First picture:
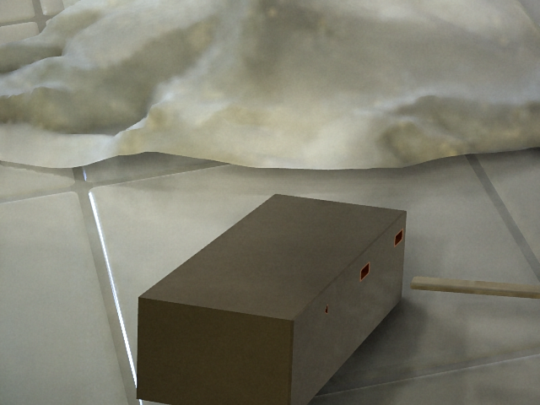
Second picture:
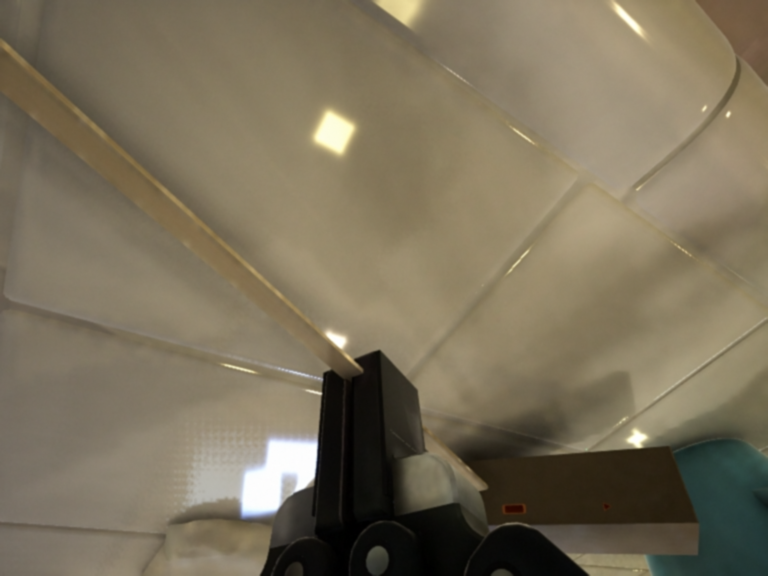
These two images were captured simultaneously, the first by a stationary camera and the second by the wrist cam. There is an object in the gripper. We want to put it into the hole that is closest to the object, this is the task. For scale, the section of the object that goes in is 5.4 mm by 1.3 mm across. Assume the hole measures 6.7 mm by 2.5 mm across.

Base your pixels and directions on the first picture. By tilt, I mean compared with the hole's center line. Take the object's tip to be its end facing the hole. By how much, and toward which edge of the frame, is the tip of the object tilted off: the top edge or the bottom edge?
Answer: 4° toward the bottom edge
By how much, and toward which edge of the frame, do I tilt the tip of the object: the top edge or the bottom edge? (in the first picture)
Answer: 4° toward the top edge
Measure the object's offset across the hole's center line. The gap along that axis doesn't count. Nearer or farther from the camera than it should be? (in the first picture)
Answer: farther
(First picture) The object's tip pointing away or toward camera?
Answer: toward
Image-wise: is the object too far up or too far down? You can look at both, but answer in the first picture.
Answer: Too far down
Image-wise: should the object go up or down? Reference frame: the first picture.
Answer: Up
